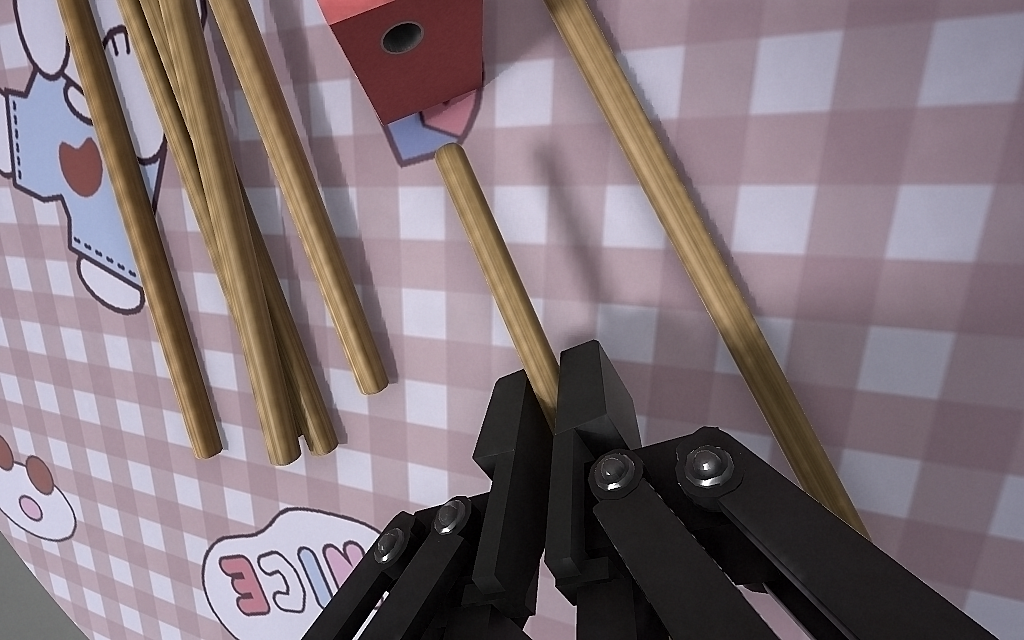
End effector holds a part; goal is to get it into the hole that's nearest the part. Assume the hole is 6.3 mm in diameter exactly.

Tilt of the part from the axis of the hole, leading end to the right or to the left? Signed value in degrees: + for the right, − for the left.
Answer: 0
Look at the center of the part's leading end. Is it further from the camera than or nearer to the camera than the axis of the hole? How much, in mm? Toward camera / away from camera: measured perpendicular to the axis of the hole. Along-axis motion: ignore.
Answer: Further, 3 mm
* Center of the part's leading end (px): (446, 148)
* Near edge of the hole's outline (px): (397, 25)
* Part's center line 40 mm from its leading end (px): (540, 365)
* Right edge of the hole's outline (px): (421, 30)
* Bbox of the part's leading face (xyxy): [432, 139, 460, 155]
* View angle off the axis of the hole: 58°
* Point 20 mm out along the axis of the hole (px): (453, 158)
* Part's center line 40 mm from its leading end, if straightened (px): (539, 366)
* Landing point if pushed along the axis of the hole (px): (405, 51)
